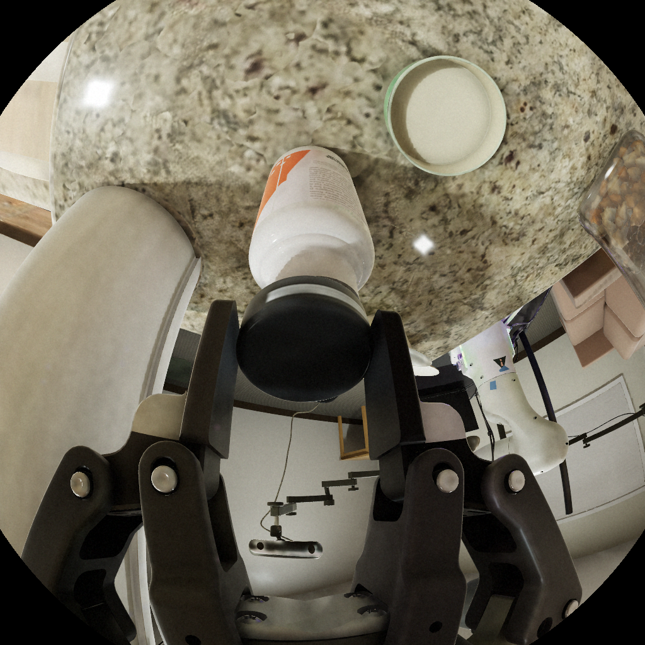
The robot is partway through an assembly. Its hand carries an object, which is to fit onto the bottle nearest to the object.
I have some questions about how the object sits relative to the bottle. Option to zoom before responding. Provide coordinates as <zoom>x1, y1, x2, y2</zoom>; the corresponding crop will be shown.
<zoom>200, 220, 410, 430</zoom>
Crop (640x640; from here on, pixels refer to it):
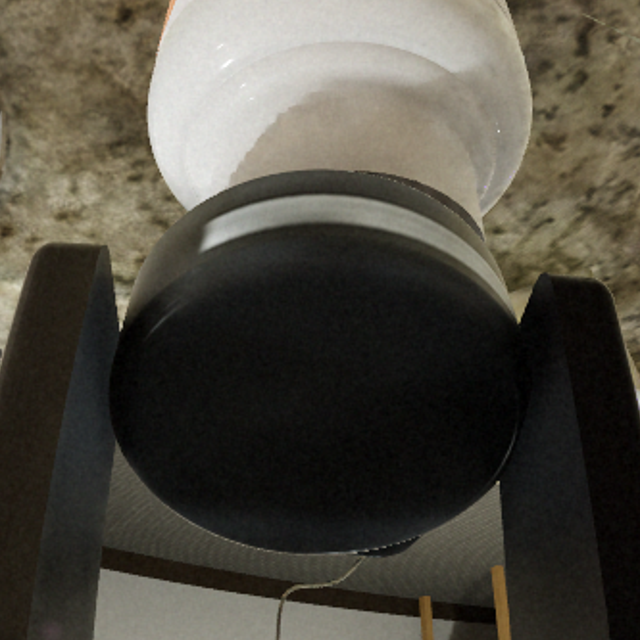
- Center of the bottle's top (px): (345, 273)
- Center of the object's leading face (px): (319, 339)
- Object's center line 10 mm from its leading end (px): (321, 404)
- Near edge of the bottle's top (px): (345, 169)
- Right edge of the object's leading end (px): (507, 332)
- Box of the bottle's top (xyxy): [203, 170, 486, 350]
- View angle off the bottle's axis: 52°
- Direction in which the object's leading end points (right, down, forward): [-0.07, -0.59, 0.80]
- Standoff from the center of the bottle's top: 8 mm
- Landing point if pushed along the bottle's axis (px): (318, 277)
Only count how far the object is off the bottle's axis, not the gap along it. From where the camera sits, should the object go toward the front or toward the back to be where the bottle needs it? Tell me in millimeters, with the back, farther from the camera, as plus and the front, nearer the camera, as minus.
-1 mm
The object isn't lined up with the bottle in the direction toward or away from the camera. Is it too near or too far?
Too far
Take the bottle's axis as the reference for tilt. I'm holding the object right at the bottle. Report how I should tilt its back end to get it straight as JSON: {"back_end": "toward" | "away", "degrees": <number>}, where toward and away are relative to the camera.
{"back_end": "away", "degrees": 18}
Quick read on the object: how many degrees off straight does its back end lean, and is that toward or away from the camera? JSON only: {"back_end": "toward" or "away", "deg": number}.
{"back_end": "toward", "deg": 18}
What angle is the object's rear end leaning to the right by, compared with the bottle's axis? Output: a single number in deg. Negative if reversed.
1
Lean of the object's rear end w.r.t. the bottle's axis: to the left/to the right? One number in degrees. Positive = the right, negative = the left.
1
